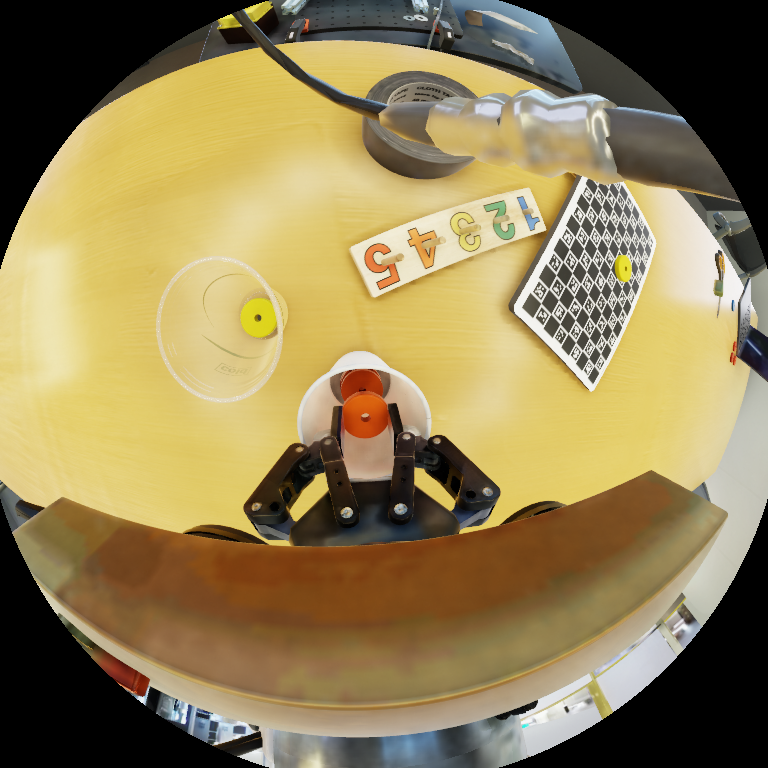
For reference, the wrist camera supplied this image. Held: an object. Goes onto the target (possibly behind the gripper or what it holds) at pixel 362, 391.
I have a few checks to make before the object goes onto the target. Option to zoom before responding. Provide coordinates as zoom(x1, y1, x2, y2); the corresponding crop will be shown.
zoom(290, 350, 400, 460)
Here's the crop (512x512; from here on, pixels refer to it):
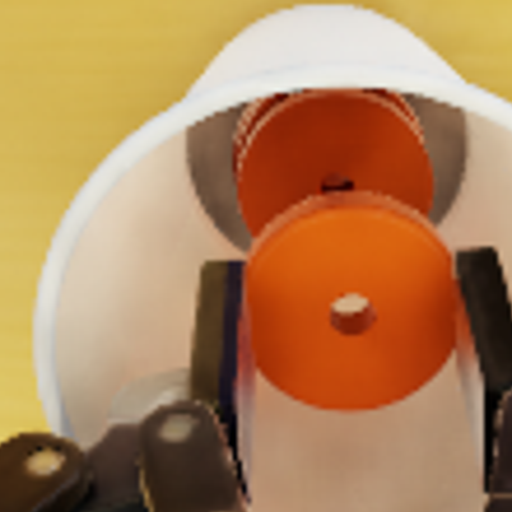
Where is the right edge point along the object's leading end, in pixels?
(458, 280)
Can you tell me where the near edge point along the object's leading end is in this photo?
(337, 189)
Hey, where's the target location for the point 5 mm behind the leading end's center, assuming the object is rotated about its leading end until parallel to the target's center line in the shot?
(350, 305)
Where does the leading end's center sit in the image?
(348, 293)
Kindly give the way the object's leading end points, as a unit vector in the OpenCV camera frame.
[-0.13, -0.31, 0.94]
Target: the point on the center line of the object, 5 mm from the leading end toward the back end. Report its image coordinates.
(350, 305)
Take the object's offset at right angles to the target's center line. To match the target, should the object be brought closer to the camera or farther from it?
Closer
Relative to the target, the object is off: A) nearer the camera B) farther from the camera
B
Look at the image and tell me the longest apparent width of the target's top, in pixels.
195 px
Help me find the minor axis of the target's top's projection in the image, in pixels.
183 px
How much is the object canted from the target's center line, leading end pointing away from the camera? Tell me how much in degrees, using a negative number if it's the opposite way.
0
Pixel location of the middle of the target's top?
(336, 192)
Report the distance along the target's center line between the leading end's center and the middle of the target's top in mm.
Hard to tell at this size: roughly 22 to 48 mm. A closer look would settle it.
